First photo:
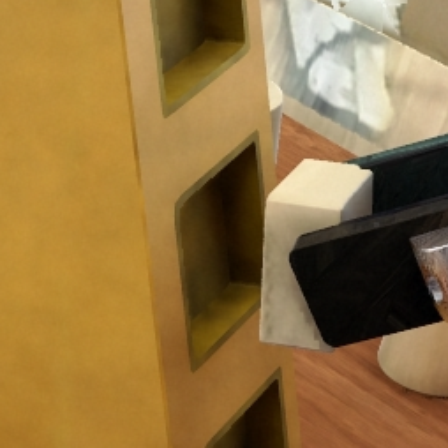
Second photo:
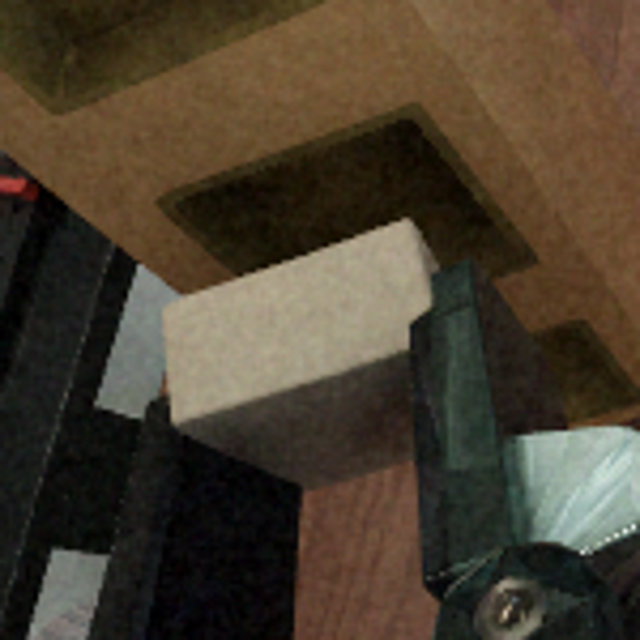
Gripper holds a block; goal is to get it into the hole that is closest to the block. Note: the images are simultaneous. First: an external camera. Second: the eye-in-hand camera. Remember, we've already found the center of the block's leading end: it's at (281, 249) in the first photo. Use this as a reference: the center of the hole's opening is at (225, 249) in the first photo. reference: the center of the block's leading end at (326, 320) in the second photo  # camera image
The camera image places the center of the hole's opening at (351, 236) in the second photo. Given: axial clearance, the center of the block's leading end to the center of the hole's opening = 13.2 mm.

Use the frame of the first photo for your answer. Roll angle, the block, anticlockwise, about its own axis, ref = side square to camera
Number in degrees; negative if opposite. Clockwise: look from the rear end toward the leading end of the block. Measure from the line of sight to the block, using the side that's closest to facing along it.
17.6

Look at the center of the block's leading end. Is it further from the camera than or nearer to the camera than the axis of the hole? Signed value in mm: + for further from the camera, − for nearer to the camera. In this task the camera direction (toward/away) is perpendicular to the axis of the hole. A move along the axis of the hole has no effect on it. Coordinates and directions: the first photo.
-2.5

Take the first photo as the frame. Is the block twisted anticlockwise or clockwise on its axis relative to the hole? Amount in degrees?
Clockwise, 9.8°

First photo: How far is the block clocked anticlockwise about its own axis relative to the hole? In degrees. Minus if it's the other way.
-9.8

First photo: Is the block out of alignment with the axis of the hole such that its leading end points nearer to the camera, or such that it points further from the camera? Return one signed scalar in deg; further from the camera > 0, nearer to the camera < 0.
-11.5

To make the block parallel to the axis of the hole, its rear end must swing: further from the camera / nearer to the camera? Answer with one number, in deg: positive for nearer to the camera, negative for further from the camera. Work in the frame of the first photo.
11.5
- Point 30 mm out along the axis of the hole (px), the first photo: (365, 267)
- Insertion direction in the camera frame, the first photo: [-0.87, -0.09, 0.48]
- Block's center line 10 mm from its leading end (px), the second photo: (341, 395)
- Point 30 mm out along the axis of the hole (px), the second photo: (344, 458)
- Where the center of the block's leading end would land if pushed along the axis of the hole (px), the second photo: (330, 229)
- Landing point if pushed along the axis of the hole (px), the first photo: (220, 241)
